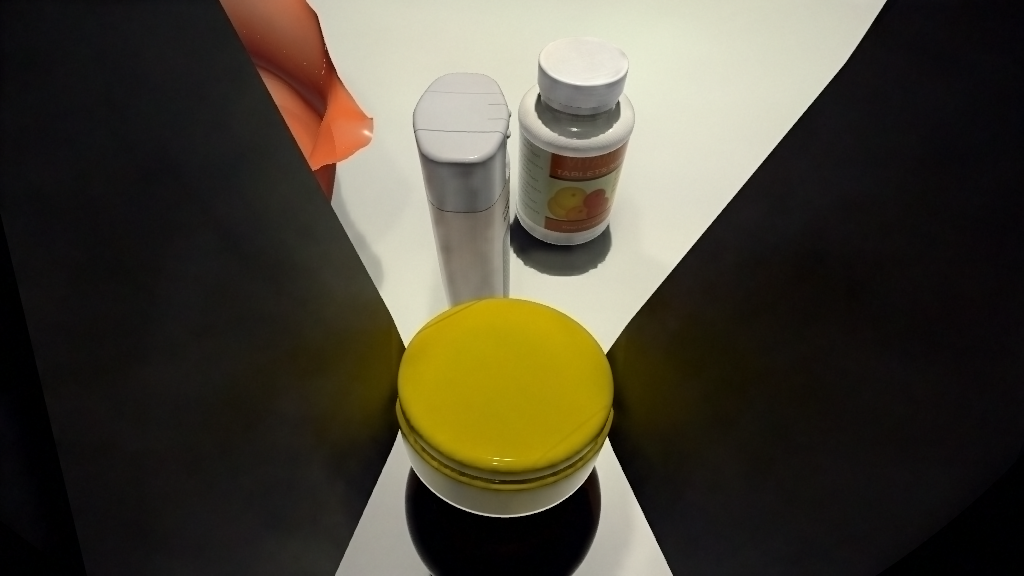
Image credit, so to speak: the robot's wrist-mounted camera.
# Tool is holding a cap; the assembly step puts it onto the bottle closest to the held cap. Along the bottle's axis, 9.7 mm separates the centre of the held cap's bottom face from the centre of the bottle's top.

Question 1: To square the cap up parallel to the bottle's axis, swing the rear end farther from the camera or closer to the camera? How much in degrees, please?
closer, 14 deg
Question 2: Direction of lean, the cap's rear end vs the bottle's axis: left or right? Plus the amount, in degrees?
right, 3 deg
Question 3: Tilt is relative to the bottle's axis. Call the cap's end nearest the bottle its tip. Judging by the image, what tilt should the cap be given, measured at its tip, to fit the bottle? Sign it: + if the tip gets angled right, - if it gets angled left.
3°
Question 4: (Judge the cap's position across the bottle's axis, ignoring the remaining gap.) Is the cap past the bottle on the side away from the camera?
Yes
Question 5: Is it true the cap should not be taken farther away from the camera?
Yes
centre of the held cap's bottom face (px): (502, 417)
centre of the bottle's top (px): (503, 458)
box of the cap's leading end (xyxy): [402, 343, 601, 517]
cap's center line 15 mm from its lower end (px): (506, 369)
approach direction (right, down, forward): [-0.01, 0.58, 0.82]
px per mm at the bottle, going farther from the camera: 4.8
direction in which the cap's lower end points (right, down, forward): [-0.06, 0.75, 0.66]
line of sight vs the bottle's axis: 16 deg
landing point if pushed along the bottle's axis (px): (502, 433)
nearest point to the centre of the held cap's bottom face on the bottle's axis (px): (502, 444)
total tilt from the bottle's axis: 14 deg
